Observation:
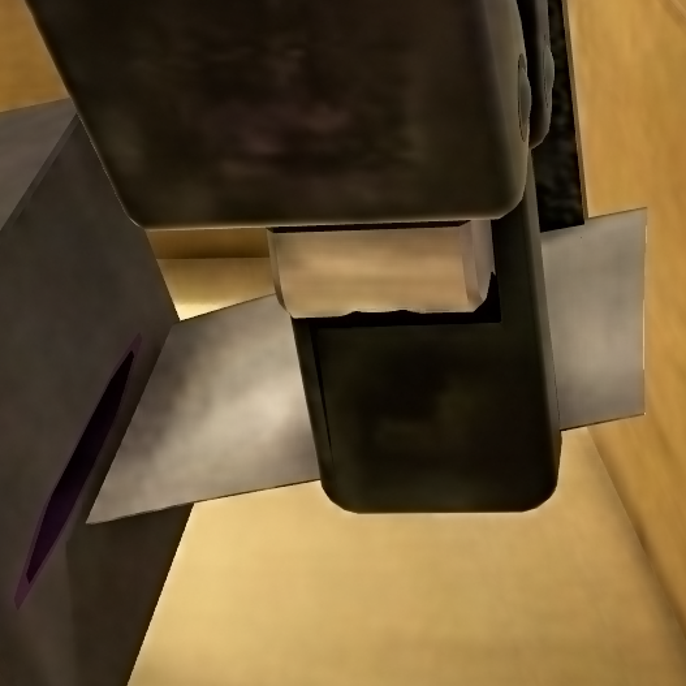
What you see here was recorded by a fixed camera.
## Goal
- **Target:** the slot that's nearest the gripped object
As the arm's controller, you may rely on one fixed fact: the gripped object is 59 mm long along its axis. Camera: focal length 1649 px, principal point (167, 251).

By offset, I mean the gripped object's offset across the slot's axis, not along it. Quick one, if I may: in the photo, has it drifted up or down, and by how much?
Up, 3.7 mm

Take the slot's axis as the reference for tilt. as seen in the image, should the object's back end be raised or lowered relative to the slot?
it should be lowered.

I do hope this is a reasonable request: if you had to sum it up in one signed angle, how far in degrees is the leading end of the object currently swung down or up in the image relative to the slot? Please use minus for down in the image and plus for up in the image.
-6°

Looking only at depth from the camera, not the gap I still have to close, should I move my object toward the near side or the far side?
Toward the near side.

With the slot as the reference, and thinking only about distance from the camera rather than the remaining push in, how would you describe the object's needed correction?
Closer to the camera

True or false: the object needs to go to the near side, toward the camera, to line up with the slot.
True
